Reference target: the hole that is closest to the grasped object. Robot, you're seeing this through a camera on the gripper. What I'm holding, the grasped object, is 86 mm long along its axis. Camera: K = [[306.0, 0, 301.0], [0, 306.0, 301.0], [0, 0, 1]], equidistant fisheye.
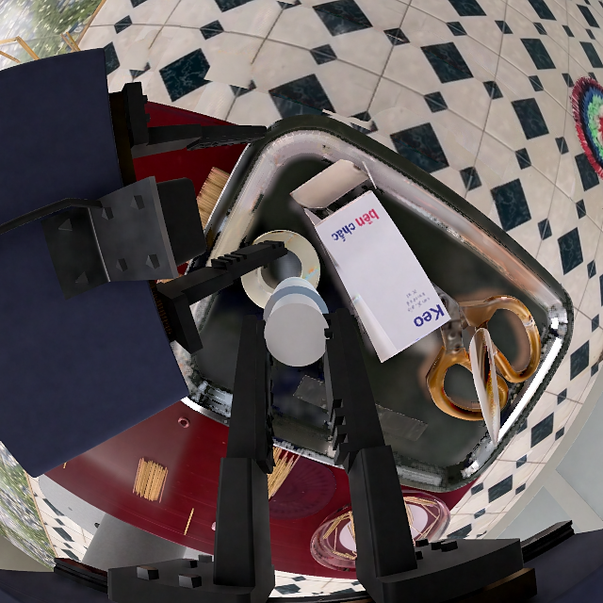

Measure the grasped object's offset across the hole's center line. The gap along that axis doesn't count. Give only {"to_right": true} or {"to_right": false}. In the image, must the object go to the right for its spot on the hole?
{"to_right": false}

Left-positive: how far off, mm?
-8.8 mm

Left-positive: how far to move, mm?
8.8 mm

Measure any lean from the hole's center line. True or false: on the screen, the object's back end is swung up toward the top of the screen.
True

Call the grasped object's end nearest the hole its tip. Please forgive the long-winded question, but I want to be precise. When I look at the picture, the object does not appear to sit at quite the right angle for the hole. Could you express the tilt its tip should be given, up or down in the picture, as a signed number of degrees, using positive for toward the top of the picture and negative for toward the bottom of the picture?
+5.4°

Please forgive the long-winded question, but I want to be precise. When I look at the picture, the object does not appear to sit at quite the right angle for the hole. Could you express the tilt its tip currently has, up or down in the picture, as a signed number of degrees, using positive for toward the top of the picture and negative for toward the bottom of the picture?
-5.4°

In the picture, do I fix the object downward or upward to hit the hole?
Fix it upward in the picture.
